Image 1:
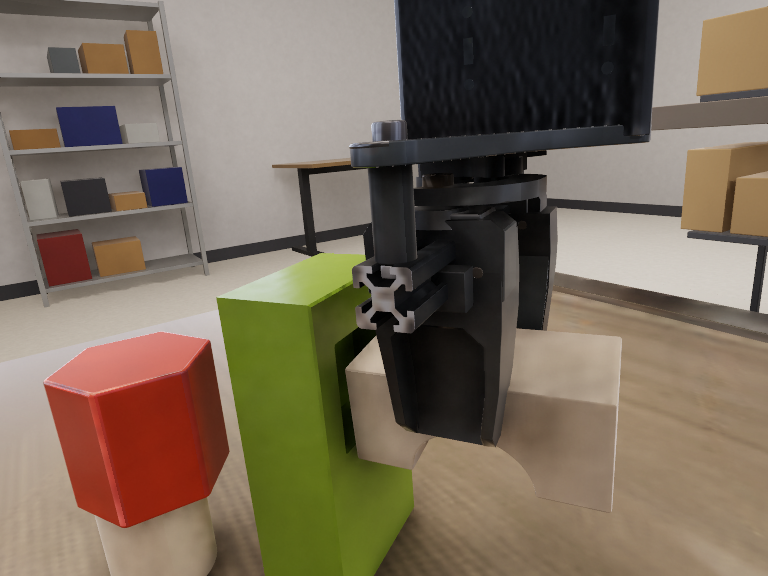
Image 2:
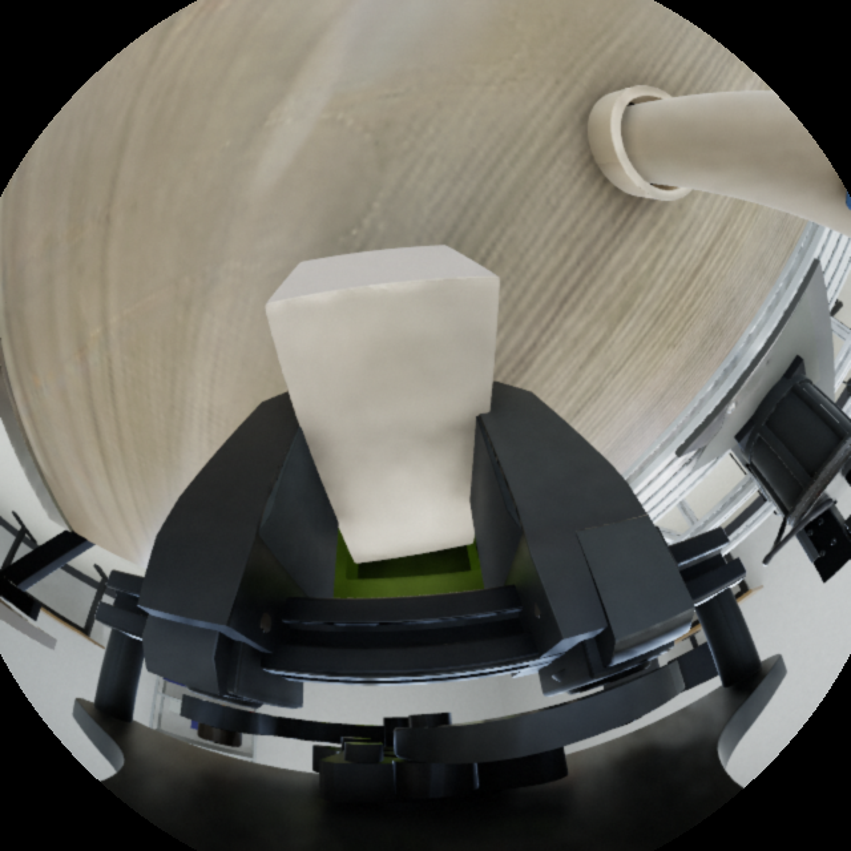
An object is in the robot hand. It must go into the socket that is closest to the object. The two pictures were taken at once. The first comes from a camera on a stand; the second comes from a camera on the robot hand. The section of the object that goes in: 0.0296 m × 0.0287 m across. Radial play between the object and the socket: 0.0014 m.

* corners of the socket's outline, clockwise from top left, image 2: x=352, y=483, x=460, y=475, x=480, y=569, x=345, y=579
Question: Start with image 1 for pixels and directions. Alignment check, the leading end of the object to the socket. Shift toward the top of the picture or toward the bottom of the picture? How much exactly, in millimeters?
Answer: up, 2.6 mm
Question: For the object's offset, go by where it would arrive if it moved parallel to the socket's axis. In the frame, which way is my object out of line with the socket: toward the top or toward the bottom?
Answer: bottom
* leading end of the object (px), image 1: x=374, y=384
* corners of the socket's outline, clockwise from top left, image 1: x=334, y=344, x=389, y=303, x=396, y=397, x=346, y=455
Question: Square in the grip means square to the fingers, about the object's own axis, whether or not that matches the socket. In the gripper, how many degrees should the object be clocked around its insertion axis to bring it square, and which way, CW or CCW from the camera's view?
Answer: 6.6° CW
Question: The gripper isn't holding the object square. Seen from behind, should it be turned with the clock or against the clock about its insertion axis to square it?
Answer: It should be turned with the clock.
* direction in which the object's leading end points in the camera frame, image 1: [-0.90, -0.05, 0.43]
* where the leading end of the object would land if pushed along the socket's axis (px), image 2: x=406, y=513
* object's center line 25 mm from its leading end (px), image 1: x=458, y=397
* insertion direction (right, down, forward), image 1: [-0.90, -0.06, 0.44]
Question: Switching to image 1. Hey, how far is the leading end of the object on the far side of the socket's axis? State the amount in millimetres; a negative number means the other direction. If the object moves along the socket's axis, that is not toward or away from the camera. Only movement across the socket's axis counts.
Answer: 2.2
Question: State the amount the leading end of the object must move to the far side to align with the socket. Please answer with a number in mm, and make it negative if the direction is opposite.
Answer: -2.2
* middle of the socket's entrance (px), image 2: x=409, y=523
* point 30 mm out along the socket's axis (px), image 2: x=399, y=438
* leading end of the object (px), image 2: x=406, y=511
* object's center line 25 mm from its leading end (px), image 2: x=397, y=443
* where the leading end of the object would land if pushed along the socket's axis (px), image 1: x=371, y=384
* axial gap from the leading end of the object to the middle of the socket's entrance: 0.9 mm
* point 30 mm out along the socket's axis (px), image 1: x=472, y=390
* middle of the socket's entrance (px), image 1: x=369, y=374
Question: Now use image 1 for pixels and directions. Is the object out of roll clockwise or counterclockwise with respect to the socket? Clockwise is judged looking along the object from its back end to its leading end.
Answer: counterclockwise
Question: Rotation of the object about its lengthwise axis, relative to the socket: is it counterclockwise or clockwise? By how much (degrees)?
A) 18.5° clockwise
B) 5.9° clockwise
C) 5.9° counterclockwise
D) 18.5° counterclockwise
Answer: C
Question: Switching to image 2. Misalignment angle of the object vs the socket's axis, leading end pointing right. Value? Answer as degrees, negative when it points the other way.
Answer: 0.5
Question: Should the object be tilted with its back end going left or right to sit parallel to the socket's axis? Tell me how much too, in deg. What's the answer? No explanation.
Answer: right, 0.5°
